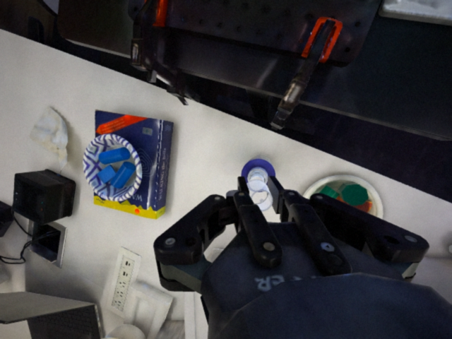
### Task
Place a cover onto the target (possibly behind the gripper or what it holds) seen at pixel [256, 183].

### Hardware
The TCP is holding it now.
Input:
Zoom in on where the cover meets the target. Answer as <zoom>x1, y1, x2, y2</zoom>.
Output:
<zoom>200, 140, 300, 240</zoom>
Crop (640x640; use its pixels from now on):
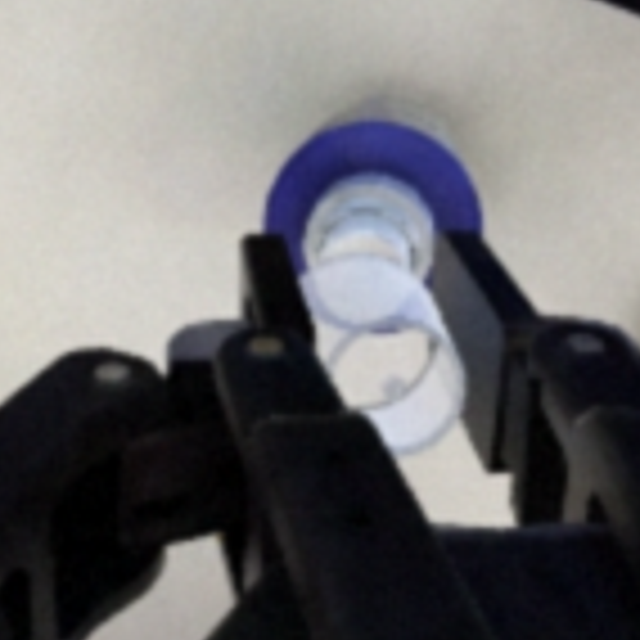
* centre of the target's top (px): [361, 278]
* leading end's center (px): [357, 332]
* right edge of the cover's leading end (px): [438, 333]
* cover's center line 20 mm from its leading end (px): [378, 365]
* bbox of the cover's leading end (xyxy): [276, 252, 438, 410]
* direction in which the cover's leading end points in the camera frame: [0.02, -0.10, 0.99]

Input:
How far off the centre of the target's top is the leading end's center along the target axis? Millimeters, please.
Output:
Unclear when looking along the axis: about 24 to 45 mm. A look from the side would settle it.
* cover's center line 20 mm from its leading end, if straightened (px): [351, 369]
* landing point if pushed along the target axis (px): [363, 292]

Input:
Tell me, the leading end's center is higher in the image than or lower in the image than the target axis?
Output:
lower

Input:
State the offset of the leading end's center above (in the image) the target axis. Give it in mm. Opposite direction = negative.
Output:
-2.7

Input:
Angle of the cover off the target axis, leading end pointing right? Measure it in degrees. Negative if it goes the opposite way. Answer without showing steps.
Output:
-11

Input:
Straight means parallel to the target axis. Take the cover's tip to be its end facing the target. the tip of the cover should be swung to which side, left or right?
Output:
right

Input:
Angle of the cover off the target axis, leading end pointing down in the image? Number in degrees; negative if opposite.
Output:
2
